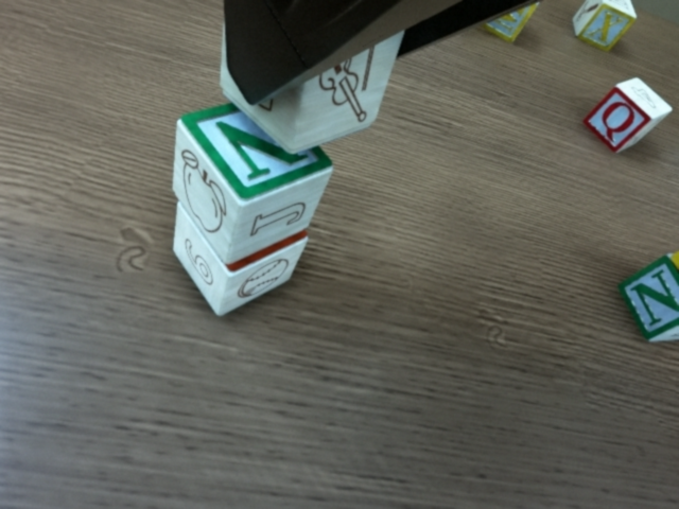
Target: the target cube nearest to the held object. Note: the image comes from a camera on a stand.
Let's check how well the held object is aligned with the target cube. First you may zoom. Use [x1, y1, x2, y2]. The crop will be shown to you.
[120, 0, 460, 340]
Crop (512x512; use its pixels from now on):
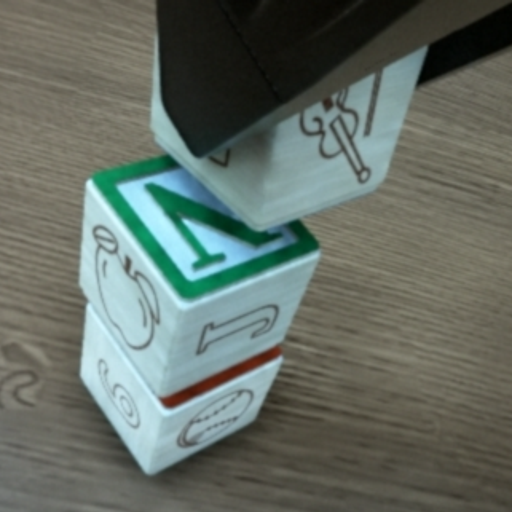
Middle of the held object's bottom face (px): [268, 164]
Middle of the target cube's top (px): [209, 211]
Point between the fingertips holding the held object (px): [262, 117]
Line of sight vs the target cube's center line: 47 degrees
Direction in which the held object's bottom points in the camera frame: [-0.23, 0.65, 0.73]
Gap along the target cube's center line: 4.5 mm
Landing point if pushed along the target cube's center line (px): [261, 183]
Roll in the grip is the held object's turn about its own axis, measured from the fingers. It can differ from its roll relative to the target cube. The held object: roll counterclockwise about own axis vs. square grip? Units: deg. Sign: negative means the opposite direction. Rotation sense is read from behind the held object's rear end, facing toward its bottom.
-1
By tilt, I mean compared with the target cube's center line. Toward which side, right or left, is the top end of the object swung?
left
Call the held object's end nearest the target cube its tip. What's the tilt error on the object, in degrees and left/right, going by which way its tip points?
6° right
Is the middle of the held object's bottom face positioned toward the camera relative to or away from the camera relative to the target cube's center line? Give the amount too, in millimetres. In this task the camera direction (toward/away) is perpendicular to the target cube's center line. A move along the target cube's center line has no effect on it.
Away, 11.2 mm
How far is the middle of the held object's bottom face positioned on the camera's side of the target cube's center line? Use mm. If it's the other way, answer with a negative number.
-11.2
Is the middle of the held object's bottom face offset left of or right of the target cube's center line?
Right
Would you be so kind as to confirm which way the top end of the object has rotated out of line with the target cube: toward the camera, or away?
Away
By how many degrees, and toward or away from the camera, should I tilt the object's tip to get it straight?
7 degrees, away from the camera.
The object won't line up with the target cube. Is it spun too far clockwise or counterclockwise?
It's spun 2° too far counterclockwise.
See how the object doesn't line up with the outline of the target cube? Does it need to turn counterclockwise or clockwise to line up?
clockwise
